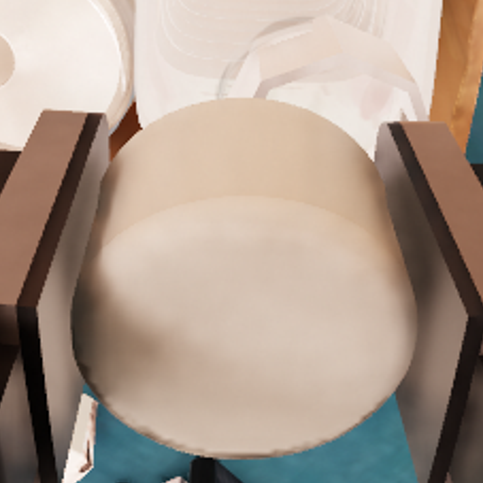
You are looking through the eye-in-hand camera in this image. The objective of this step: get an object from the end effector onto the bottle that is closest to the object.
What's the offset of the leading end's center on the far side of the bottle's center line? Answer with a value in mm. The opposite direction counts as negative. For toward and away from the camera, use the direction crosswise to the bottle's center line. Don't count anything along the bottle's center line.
+1.6
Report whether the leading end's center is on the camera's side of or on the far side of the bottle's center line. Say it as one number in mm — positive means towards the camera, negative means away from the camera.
-1.6
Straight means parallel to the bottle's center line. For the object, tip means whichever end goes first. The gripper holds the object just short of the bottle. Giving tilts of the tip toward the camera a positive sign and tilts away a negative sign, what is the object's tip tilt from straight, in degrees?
+4°
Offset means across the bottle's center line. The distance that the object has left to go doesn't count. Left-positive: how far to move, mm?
-11.6 mm
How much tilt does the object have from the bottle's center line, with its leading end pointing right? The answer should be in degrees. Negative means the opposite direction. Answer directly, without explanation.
+1
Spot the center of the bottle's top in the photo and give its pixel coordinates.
[334, 156]
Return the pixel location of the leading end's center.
[241, 228]
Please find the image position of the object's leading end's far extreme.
[261, 337]
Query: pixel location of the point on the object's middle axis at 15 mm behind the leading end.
[243, 313]
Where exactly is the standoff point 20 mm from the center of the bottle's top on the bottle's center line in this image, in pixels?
[356, 236]
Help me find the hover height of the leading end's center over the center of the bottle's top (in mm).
11.8
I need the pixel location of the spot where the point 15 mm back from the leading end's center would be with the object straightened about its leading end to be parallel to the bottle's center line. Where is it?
[243, 303]
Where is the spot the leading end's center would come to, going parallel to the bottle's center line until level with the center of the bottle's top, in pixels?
[240, 182]
